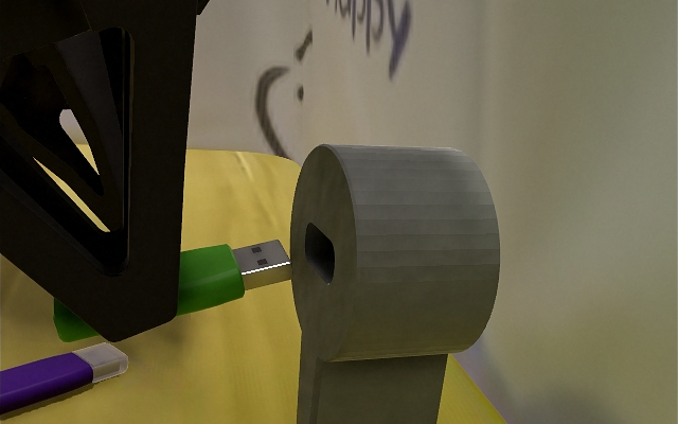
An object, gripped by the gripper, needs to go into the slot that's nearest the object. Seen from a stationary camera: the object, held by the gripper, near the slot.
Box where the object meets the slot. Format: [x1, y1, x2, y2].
[0, 4, 420, 424]
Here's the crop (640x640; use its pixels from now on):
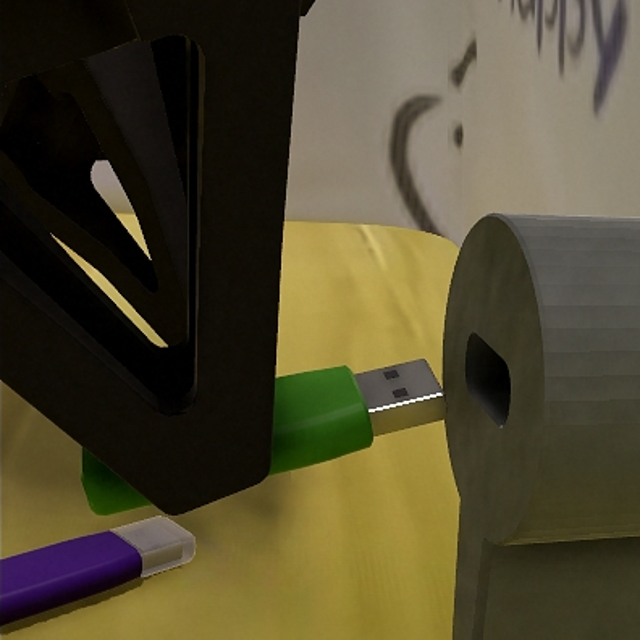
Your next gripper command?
Swing the object's back end 12 degrees toward the top of the picture and 6 degrees toward the viewer, pivoting on its leading end. Move the object 1 mm toward the top of the picture and 8 mm toward the viewer. Then guide it straight in.
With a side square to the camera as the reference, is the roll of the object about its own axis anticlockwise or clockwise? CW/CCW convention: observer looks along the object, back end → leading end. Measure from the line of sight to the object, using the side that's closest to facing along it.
Clockwise
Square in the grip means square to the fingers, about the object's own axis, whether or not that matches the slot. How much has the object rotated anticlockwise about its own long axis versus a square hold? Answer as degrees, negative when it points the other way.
-9
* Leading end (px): (437, 387)
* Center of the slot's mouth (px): (486, 378)
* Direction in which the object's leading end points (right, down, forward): [0.95, -0.21, 0.25]
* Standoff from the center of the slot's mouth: 5 mm
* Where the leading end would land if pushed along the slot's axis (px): (469, 386)
